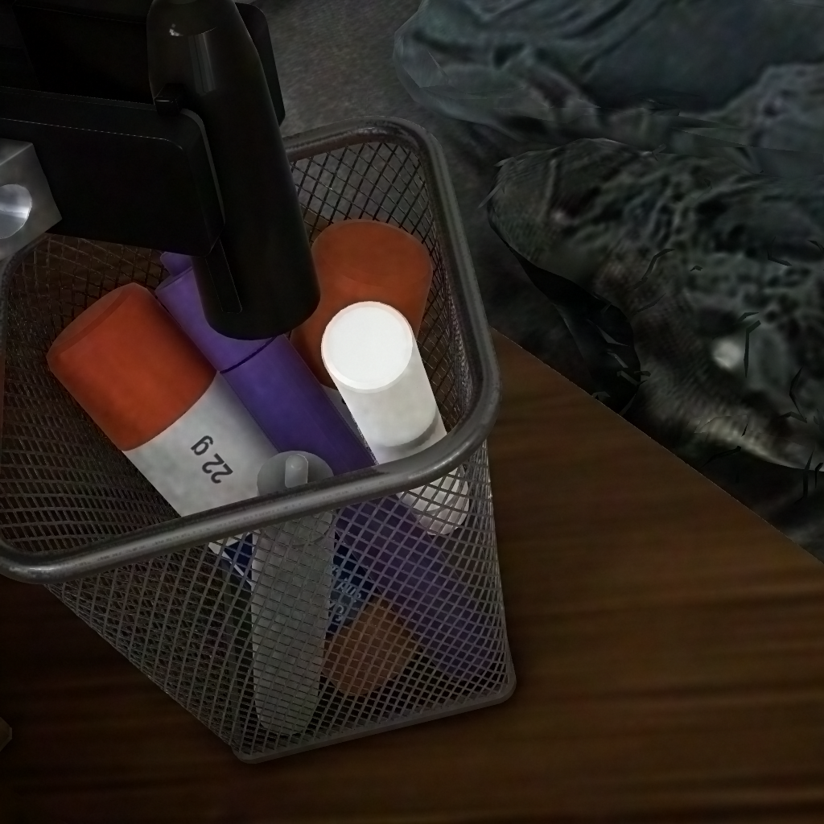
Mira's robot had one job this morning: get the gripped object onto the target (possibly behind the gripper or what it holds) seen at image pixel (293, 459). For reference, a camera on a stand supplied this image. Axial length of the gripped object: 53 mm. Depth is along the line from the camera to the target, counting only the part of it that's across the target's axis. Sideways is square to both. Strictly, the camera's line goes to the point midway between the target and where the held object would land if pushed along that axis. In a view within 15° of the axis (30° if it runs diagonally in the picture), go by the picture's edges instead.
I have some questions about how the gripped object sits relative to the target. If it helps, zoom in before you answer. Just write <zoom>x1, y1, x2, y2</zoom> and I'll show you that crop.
<zoom>60, 160, 510, 610</zoom>
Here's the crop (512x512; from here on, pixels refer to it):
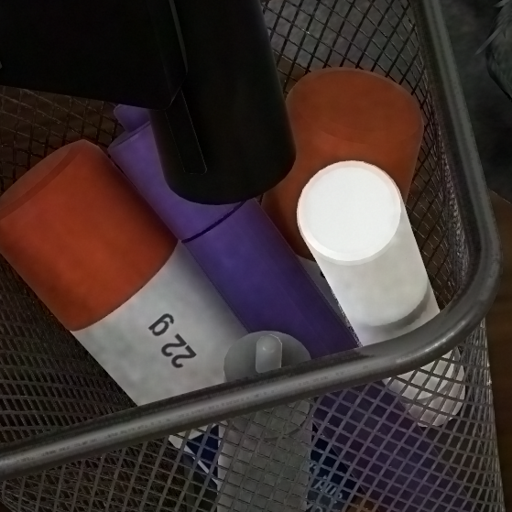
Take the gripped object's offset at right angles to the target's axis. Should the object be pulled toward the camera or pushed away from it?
pushed
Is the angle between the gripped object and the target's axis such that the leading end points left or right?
Left
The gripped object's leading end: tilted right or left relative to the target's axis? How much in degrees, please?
9° left
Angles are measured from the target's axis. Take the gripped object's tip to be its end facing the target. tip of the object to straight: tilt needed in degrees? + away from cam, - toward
+3°
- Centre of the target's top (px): (265,340)
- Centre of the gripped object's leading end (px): (230,162)
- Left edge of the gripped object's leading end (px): (165,183)
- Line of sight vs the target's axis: 43°
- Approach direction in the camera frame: [0.25, 0.64, 0.73]
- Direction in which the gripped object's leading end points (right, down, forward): [0.13, 0.72, 0.68]
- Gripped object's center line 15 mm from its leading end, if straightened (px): (193,82)
